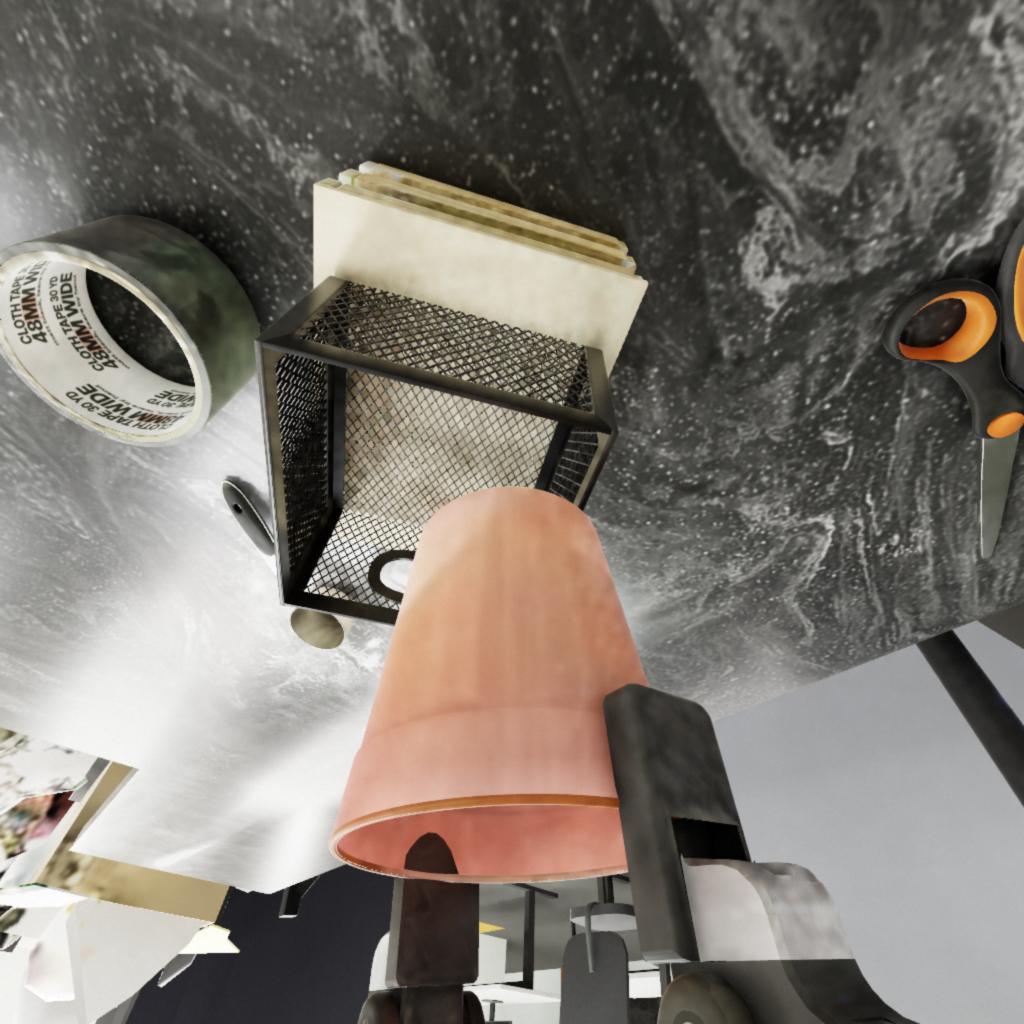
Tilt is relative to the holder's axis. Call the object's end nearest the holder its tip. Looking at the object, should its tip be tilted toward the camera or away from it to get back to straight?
away

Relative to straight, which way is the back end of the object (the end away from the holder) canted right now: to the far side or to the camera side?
Far side

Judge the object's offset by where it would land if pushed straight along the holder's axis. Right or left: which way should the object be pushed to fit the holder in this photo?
It should be pushed to the left.

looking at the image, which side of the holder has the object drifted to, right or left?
right

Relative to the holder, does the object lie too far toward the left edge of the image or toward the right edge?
It lies too far toward the right edge.

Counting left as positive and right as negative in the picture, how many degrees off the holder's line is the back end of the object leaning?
-5°

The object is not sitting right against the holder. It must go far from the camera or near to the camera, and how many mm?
Far from the camera, by 7 mm.

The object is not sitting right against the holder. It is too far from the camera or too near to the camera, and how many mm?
Too near to the camera, by 7 mm.

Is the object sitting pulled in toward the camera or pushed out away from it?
Pulled in toward the camera, 7 mm.
